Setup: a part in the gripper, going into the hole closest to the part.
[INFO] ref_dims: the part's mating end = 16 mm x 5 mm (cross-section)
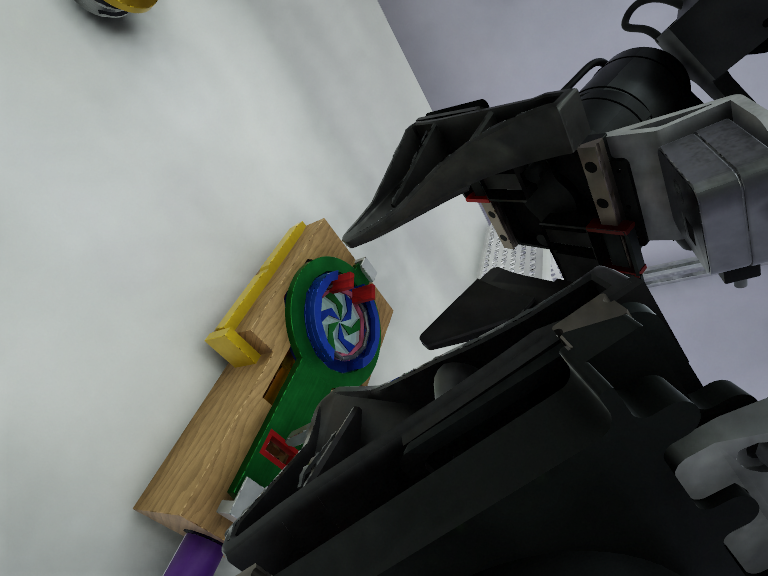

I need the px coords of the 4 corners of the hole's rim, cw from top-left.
(272, 436), (295, 455), (289, 468), (266, 449)
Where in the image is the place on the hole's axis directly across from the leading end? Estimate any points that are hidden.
(299, 452)
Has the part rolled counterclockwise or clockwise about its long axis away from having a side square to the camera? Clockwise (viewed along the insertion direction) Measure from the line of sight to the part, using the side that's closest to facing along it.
Counterclockwise
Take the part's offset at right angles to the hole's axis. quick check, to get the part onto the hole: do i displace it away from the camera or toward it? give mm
away from the camera, 3.0 mm
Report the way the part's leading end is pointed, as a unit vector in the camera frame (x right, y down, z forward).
[-0.75, 0.48, 0.46]
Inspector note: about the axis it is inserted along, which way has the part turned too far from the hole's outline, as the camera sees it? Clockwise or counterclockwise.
clockwise
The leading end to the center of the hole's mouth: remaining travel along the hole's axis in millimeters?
12.7 mm
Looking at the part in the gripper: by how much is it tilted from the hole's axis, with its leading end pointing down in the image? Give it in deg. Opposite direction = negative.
15.3
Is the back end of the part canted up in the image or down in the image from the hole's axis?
Up
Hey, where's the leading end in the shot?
(295, 450)
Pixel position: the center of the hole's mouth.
(281, 452)
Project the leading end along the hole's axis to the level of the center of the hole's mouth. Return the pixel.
(276, 450)
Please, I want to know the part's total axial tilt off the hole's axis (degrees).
15.7 degrees
